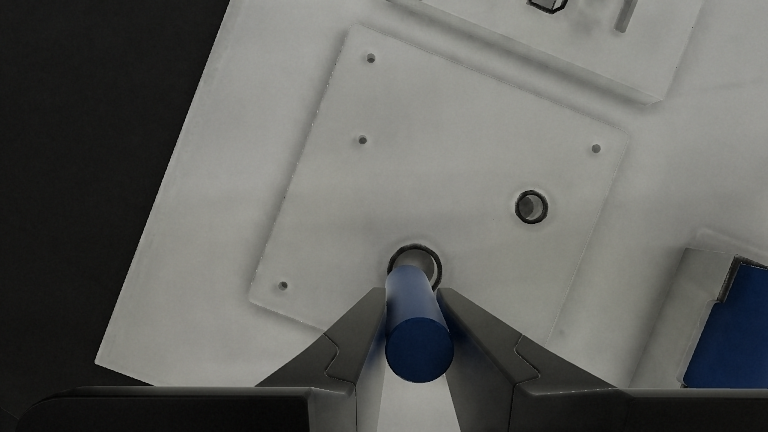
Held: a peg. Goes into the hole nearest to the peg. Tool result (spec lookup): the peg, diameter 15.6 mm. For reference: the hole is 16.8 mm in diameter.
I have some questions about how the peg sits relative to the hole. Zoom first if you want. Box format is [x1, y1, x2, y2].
[340, 220, 480, 360]
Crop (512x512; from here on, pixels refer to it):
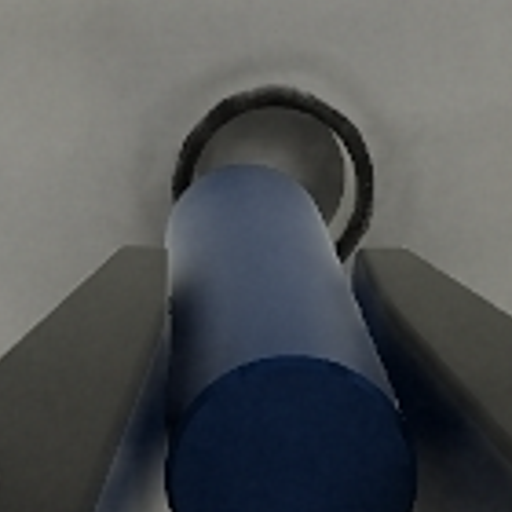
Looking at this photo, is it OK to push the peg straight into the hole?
No. Tilt the peg's back end 4 degrees toward the top of the picture, pivoting on its leading end. Move the peg 3 mm to the right and 4 mm toward the top of the picture. Then slide it straight in.
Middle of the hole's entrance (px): [274, 190]
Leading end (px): [245, 240]
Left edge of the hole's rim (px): [191, 190]
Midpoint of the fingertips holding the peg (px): [247, 307]
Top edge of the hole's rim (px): [274, 106]
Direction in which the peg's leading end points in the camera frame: [0.01, -0.11, 0.99]
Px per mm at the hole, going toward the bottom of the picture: 9.8
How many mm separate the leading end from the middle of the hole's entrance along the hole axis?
Can't tell exactly from nearly end-on: roughly 0 to 8 mm. A look from the side would help.
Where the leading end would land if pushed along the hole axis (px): [241, 229]
